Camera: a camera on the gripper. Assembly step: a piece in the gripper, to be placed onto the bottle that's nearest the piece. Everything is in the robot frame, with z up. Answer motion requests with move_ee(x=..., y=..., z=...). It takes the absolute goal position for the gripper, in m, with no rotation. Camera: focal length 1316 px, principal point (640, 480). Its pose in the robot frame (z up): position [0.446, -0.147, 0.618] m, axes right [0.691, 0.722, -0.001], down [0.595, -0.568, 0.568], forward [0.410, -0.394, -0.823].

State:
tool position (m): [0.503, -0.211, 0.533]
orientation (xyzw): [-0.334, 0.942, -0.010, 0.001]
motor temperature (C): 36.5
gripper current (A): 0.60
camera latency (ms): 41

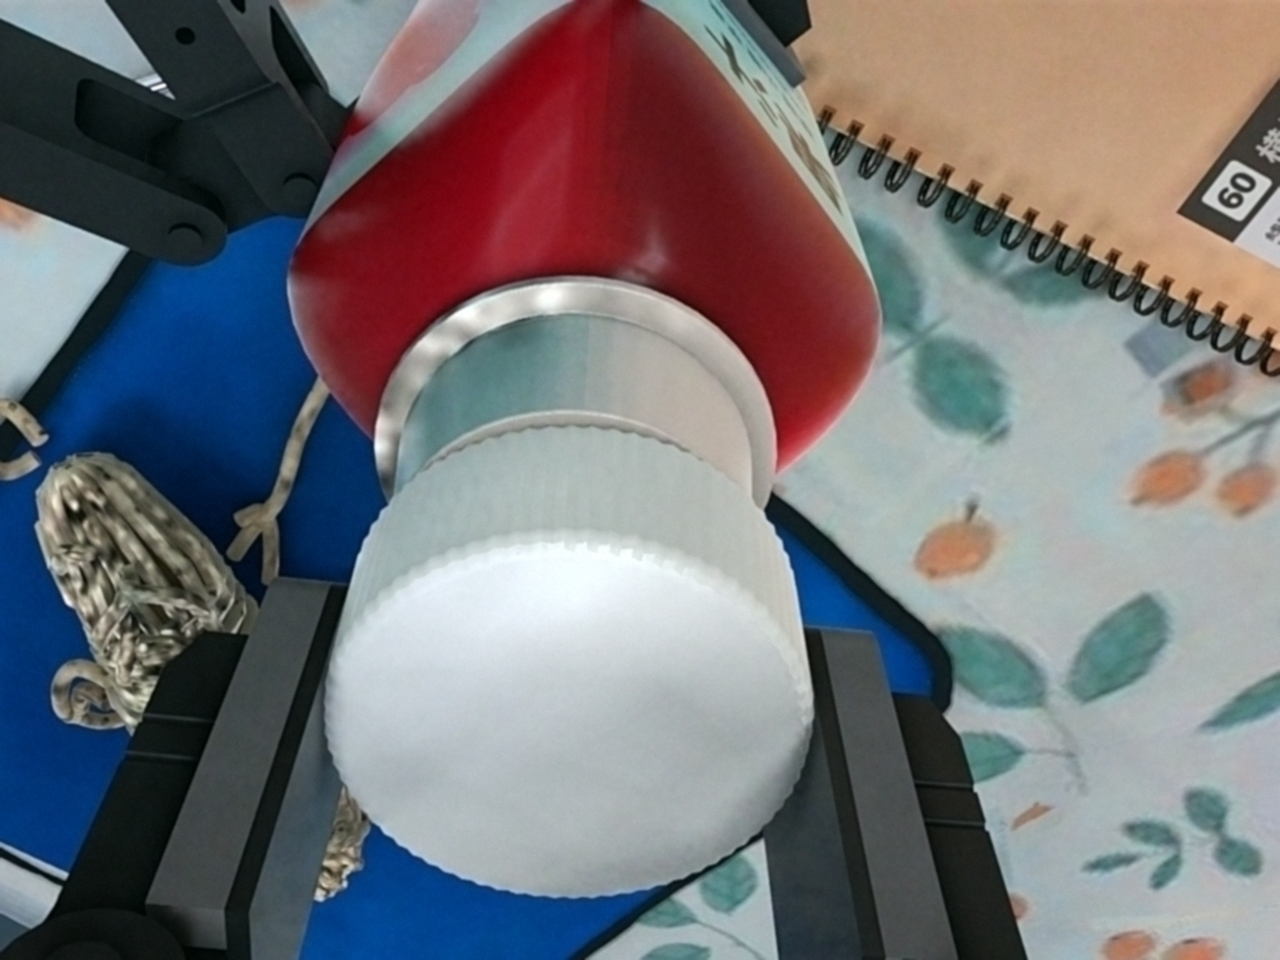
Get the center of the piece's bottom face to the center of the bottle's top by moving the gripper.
move_ee(x=0.499, y=-0.208, z=0.532)
